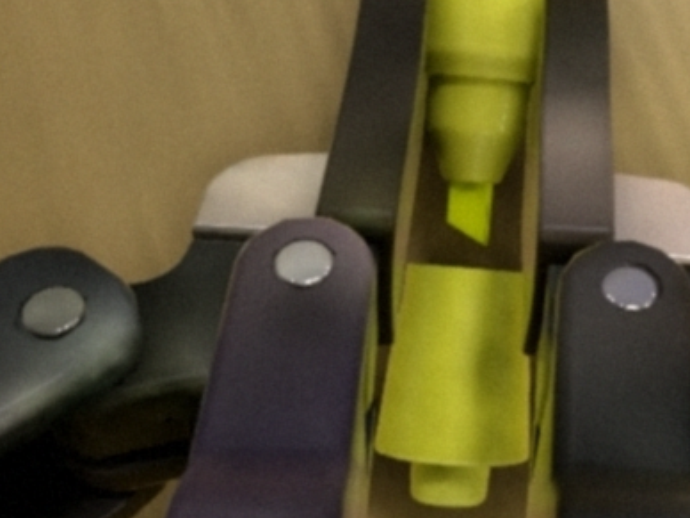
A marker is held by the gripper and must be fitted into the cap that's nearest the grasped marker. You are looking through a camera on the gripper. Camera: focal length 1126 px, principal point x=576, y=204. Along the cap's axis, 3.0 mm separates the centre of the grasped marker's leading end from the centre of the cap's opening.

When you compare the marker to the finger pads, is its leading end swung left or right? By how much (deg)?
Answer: 0 deg
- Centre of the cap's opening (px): x=467, y=268
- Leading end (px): x=474, y=243
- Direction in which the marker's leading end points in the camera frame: [-0.09, 0.99, 0.06]
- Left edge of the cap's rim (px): x=414, y=264
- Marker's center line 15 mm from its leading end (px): x=484, y=118
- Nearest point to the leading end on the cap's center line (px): x=470, y=244
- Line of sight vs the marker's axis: 84 deg
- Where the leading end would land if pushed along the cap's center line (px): x=472, y=268
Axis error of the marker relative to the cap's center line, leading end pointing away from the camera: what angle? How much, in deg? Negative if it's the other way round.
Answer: 8
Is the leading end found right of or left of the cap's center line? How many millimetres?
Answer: Right, 0.5 mm
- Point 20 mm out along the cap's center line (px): x=481, y=107
